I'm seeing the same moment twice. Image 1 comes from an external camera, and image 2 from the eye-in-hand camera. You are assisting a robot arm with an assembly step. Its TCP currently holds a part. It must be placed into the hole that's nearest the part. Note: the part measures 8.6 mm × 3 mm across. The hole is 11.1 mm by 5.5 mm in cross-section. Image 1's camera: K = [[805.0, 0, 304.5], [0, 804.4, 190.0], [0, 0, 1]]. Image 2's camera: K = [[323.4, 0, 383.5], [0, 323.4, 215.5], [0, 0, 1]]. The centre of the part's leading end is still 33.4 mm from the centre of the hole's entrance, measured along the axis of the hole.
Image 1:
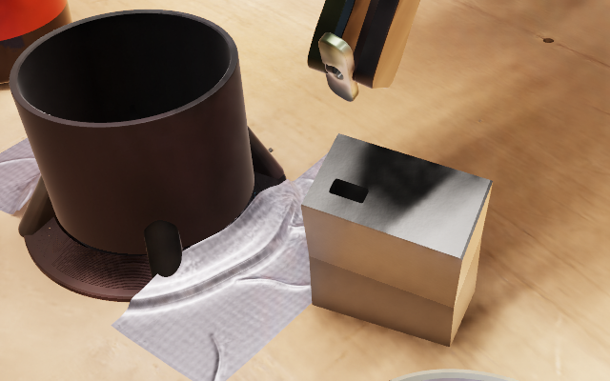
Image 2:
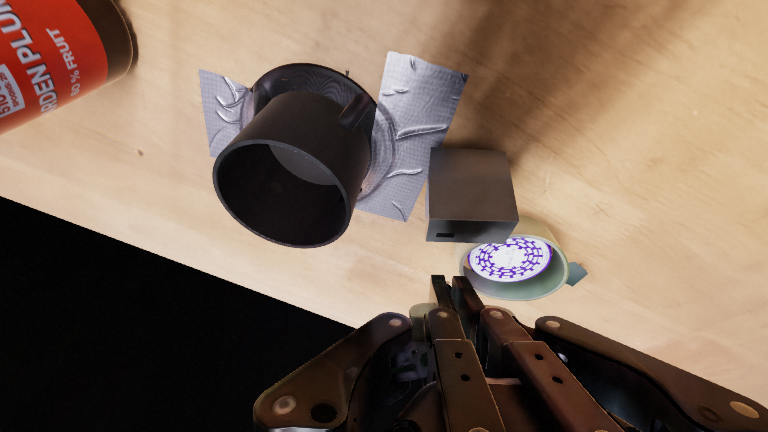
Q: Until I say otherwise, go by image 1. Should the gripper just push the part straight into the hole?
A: Not yet. Swing the part's rear end 4 deg to the right and 11 deg away from the viewer, pivoting on its leading end. Twist it 14 deg anticlockwise, as seen from its rear end. Move the part 9 mm toward the viewer. Then guide it straight in.
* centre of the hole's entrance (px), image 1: (348, 190)
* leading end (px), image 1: (344, 94)
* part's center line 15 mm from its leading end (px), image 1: (338, 66)
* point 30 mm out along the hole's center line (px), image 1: (344, 129)
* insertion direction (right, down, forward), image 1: [0.08, 0.54, 0.84]
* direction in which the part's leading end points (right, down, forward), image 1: [0.14, 0.36, 0.92]
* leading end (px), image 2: (443, 283)
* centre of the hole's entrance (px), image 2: (445, 235)
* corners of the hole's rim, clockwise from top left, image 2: (436, 232), (455, 233), (454, 237), (435, 237)
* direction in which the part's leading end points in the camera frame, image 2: [0.02, -0.94, 0.33]
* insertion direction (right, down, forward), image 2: [0.05, -0.86, 0.51]
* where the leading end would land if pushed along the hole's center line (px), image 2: (441, 228)
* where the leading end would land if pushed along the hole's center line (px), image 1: (349, 165)

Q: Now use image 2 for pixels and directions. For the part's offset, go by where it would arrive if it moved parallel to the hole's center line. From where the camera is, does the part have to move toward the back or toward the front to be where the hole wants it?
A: back
